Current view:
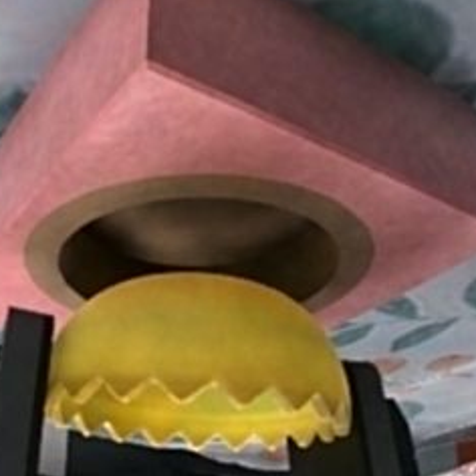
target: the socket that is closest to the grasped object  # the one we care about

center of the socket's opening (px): [199, 272]
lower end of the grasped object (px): [199, 298]
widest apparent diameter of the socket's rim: 282 px
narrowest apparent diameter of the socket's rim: 127 px
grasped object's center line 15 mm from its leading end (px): [193, 390]
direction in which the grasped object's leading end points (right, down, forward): [0.08, -0.83, 0.55]
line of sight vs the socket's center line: 64°
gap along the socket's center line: 4.8 mm
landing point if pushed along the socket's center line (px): [199, 272]
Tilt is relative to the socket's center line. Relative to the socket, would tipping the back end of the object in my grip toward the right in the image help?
Yes
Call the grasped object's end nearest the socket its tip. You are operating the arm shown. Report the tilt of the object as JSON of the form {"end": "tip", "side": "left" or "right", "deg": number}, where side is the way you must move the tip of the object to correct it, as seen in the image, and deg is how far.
{"end": "tip", "side": "left", "deg": 4}
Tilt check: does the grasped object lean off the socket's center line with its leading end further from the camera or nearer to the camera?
nearer
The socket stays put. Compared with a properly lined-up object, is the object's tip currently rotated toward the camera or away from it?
The tip is rotated 4° toward the camera.
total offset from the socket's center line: 0.3 mm
